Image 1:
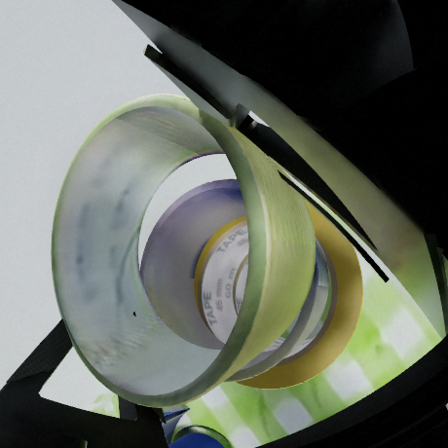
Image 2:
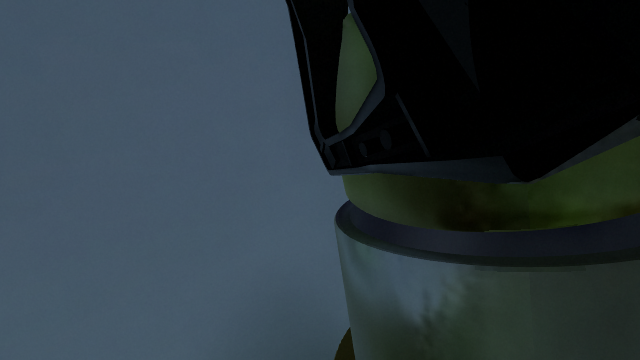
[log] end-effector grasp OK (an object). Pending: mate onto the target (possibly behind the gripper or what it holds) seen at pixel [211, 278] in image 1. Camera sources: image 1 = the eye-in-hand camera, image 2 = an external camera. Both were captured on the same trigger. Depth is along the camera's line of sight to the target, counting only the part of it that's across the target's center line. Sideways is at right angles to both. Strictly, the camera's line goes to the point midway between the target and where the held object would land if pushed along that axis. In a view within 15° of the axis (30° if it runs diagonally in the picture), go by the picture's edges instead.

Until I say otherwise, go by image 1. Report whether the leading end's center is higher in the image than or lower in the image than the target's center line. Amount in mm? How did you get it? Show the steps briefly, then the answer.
Leading end at (204, 251), target at (211, 278)
Gap along the axis ≈ 7.1 mm
Pushed straight on, it lands at (214, 254)
Its miss has a component of 24.6 px toward the top of the picture
Scale that way ≈ 2.5 px/mm
Offset = 24.6 / 2.5 = 9.8 mm
=> 9.8 mm higher
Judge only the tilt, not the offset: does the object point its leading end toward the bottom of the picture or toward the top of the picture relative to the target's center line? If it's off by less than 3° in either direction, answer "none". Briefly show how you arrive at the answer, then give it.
Leading end at (204, 251)
30 mm back along its center line: (146, 250)
If it were straight, that would be at (149, 236)
The difference has a component of 14.0 px toward the bottom of the picture
At about 3.43 px/mm, that's 14.0 / 3.43 = 4.1 mm
Its tail end leans asin(4.1 / 30) = 8° that way, so its leading end points toward the top of the picture
=> Up
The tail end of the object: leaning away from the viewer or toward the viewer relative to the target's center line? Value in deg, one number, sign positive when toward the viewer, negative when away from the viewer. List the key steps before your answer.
If it were straight, the object would be seen about 34° from end-on
It's seen about 34° from end-on
Its tail end leans 34 - 34 = 0°
=> 0
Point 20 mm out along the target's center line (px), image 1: (180, 274)
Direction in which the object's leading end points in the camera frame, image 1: [0.67, -0.01, 0.74]
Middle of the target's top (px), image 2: (497, 195)
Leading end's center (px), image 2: (493, 161)
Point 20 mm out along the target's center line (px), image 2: (491, 117)
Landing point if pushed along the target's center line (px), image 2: (495, 186)
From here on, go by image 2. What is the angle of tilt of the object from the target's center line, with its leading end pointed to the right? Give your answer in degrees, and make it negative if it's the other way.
1
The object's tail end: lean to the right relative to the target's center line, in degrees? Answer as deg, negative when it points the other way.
-1
